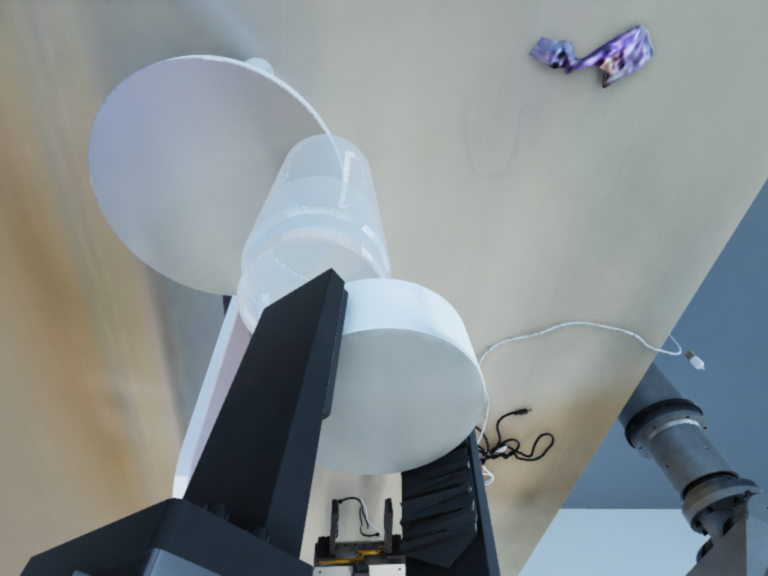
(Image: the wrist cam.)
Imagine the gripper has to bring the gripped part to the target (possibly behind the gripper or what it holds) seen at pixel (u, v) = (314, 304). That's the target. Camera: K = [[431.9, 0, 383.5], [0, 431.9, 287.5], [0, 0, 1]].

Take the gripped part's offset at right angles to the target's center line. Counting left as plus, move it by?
25 mm
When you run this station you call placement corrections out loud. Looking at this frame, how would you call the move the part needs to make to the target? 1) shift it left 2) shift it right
1
